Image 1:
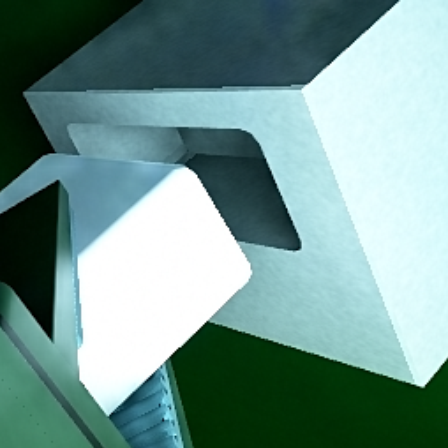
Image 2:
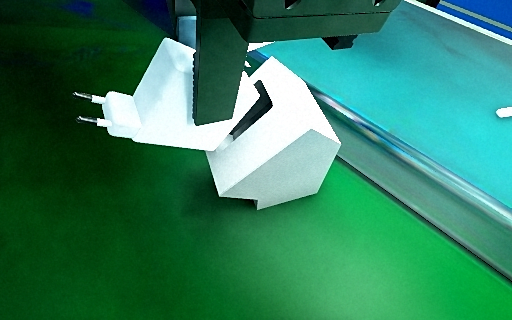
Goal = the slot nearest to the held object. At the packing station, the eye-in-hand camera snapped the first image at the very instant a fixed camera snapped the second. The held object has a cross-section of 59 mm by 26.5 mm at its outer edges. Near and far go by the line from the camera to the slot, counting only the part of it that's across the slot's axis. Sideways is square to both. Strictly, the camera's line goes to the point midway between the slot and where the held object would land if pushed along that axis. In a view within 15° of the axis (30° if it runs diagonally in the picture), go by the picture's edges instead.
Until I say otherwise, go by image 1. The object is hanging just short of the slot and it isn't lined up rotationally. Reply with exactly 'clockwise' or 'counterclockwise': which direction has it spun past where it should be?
counterclockwise

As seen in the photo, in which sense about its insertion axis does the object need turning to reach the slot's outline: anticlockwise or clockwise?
clockwise

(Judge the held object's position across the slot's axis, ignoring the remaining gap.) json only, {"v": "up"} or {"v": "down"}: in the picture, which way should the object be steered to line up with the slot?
{"v": "down"}

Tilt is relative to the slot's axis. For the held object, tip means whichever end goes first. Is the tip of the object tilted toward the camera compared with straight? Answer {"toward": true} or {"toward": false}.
{"toward": true}
